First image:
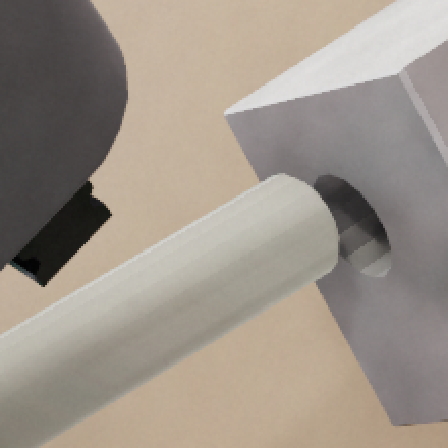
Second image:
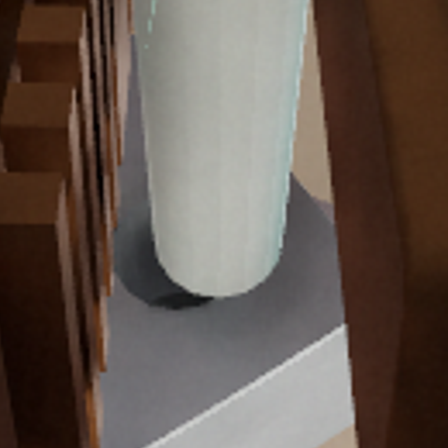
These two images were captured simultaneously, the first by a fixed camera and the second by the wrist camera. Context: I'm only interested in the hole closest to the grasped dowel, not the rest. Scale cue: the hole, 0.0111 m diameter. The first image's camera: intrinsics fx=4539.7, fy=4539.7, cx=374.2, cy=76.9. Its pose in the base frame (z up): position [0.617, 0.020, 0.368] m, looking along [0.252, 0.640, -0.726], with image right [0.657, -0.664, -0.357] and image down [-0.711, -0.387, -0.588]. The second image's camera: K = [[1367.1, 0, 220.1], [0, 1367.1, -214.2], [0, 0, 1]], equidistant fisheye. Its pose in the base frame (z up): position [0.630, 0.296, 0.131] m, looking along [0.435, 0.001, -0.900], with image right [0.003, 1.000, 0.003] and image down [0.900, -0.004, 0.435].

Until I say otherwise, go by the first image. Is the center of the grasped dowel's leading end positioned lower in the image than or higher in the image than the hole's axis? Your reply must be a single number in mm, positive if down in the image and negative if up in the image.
-2.8
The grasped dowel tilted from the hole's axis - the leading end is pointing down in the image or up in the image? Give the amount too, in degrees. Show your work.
Leading end at [309, 218]
30 mm back along its center line: [62, 365]
If it were straight, that would be at [66, 379]
The difference has a component of 14.0 px up in the image
At about 10.88 px/mm, that's 14.0 / 10.88 = 1.3 mm
Its rear end leans asin(1.3 / 30) = 2° that way, so its leading end points down in the image
=> down, 2°
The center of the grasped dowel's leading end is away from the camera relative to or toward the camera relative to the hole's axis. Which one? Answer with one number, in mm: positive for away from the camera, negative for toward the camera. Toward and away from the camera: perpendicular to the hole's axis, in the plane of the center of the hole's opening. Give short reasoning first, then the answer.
The first image: leading end at [309, 218], hole at [351, 226]
The second image: leading end at [218, 243], hole at [176, 250]
Let g be the gap along the axis, d the offset away from the first image's camera, and s the offset downward in the first image
s ≈ -2.8 mm
In the first image it looks 3.0 mm out along the axis: 0.89 g + 0.46 d = 3.0
In the second image it looks 3.5 mm across the axis (right is positive): 0.76 d - 0.65 s = 3.5
Solving: g = 2.2 mm, d = 2.2 mm
=> 2.2
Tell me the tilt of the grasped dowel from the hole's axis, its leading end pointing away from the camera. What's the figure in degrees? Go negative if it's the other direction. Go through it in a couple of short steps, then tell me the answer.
If it were straight, the grasped dowel would be seen about 63° from end-on
It's seen about 61° from end-on
Its rear end leans 63 - 61 = 2° toward the camera, so its leading end points away from the camera
=> 2
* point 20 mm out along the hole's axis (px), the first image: [192, 332]
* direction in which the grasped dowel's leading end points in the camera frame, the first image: [0.75, -0.43, 0.50]
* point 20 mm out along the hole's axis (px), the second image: [169, 132]
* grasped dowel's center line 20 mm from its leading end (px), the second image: [219, 135]
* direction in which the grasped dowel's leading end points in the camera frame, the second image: [0.00, 0.67, 0.74]
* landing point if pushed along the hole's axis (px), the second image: [218, 254]
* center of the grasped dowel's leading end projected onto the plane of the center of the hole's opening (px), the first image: [326, 207]
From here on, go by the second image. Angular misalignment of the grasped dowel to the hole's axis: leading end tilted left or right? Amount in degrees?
0°
